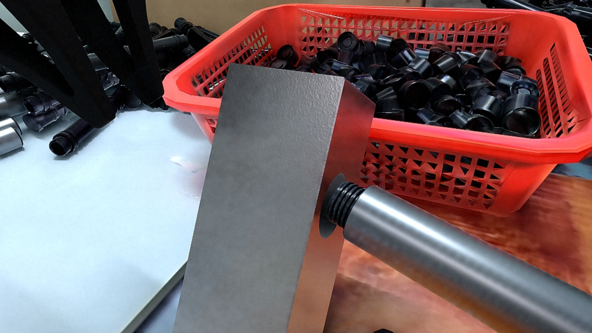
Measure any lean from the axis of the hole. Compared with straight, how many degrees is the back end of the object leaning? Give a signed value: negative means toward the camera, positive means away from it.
-3°
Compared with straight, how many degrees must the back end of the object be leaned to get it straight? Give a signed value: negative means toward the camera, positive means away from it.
+3°
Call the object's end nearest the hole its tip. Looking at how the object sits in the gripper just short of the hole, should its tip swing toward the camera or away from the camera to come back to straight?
Its tip should swing 3° toward the camera.
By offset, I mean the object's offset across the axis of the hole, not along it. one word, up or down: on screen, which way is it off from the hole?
up
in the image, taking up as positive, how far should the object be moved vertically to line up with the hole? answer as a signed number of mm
-3.4 mm
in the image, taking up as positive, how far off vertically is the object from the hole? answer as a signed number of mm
+3.4 mm
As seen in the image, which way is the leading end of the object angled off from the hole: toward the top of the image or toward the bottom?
top
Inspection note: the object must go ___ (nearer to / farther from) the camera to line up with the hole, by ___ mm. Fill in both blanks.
Farther from, 11.2 mm
